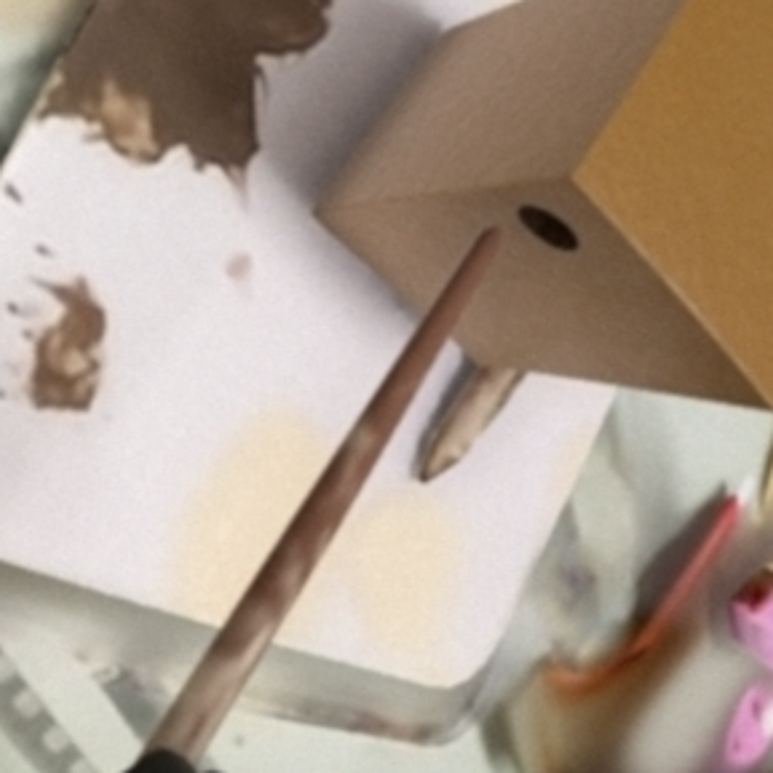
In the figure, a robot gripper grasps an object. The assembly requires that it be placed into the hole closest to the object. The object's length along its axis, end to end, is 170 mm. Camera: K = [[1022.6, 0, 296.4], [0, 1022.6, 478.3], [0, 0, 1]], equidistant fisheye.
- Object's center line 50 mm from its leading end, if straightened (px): [251, 586]
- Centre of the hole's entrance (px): [548, 228]
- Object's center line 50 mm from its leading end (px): [269, 598]
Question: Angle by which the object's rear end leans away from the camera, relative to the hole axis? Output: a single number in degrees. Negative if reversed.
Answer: -3
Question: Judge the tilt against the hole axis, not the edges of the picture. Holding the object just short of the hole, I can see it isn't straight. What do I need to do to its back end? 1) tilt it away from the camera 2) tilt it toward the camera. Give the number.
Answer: 1
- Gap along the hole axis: 3.7 mm
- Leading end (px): [496, 229]
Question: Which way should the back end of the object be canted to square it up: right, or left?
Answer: It should be canted left.
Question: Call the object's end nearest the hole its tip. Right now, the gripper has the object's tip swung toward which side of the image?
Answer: Left
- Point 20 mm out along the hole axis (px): [458, 363]
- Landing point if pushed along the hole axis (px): [512, 205]
